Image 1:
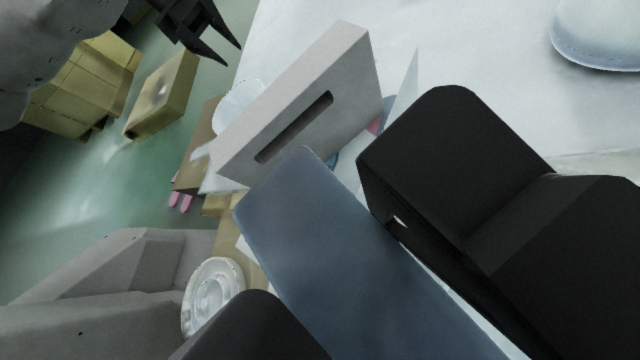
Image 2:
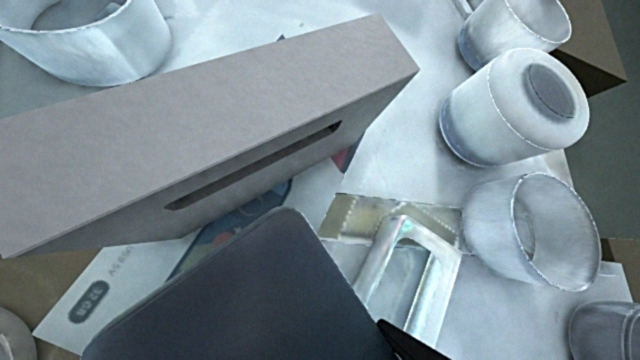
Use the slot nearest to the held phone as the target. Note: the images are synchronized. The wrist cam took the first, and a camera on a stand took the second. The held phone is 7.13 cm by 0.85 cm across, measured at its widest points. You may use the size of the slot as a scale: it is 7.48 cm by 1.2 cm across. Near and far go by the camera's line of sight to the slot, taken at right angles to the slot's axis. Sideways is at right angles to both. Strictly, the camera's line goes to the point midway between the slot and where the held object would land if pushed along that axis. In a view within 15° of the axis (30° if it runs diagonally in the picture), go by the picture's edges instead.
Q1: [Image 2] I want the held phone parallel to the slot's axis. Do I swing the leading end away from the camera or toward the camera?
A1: Away
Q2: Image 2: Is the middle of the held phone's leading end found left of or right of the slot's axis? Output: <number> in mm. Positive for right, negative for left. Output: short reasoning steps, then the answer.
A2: Leading end at (201, 259), slot at (267, 161)
Gap along the axis ≈ 20.5 mm
Pushed straight in, it lands at (172, 205)
Its miss has a component of 103.6 px left
Scale that way ≈ 2.94 px/mm
Offset = 103.6 / 2.94 = 35.2 mm
Answer: -35.2
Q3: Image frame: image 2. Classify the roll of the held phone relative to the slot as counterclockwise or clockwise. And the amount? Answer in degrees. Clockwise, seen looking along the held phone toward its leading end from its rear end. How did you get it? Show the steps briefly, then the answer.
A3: Across its leading end, its midline runs from (87, 337) to (281, 203)
Matched to the slot, that would run from (89, 336) to (282, 203)
So it's rolled about 1° clockwise
Answer: Clockwise, 1°
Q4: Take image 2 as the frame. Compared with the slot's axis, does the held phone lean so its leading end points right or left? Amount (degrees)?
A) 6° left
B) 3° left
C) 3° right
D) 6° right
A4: A
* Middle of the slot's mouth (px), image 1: (293, 129)
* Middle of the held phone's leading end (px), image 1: (266, 177)
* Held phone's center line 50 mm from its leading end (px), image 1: (309, 234)
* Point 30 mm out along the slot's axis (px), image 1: (312, 154)
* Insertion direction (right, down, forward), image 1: [-0.49, -0.68, 0.54]
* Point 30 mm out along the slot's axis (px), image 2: (305, 225)
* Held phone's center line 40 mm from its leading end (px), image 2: (270, 347)
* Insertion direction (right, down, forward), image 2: [-0.53, -0.84, 0.09]
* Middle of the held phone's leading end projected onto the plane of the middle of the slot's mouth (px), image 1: (257, 158)
